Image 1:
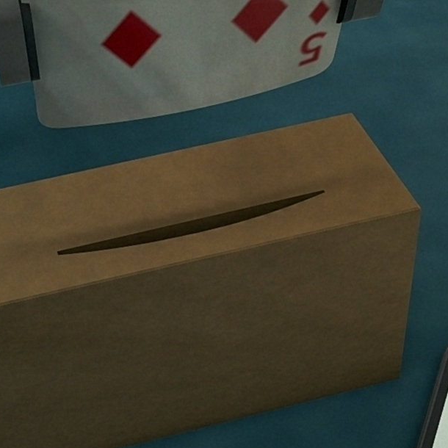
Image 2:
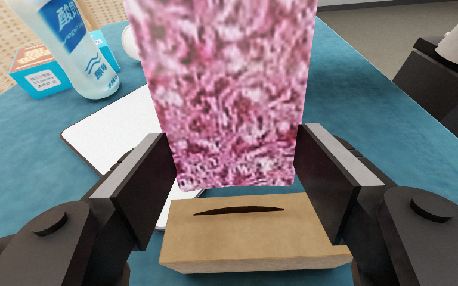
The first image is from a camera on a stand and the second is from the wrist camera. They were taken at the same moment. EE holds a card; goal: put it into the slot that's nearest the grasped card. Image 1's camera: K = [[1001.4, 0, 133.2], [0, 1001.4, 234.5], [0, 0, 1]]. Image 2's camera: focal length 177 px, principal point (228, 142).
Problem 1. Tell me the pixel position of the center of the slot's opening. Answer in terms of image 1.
(195, 226)
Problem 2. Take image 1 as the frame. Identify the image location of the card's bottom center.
(189, 104)
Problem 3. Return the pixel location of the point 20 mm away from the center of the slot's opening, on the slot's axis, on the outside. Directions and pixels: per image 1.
(190, 147)
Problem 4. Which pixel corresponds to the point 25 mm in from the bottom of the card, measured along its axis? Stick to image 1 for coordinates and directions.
(195, 7)
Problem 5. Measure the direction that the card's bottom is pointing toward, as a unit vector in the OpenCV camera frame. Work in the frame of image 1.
[0.01, 0.51, 0.86]
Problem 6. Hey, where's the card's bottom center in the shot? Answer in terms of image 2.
(236, 187)
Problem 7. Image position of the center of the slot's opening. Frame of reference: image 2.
(238, 209)
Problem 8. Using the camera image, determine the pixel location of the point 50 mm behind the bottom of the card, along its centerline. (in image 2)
(227, 85)
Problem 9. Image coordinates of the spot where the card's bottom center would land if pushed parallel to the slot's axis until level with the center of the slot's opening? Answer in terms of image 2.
(237, 210)
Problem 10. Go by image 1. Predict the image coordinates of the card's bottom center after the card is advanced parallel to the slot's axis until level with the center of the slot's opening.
(197, 225)
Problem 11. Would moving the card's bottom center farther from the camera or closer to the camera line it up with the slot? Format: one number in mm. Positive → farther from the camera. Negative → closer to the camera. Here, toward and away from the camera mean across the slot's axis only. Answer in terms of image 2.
0.2
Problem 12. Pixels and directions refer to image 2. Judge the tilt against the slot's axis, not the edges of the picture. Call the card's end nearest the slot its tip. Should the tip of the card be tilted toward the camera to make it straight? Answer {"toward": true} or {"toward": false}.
{"toward": false}
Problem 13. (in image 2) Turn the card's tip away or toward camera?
away
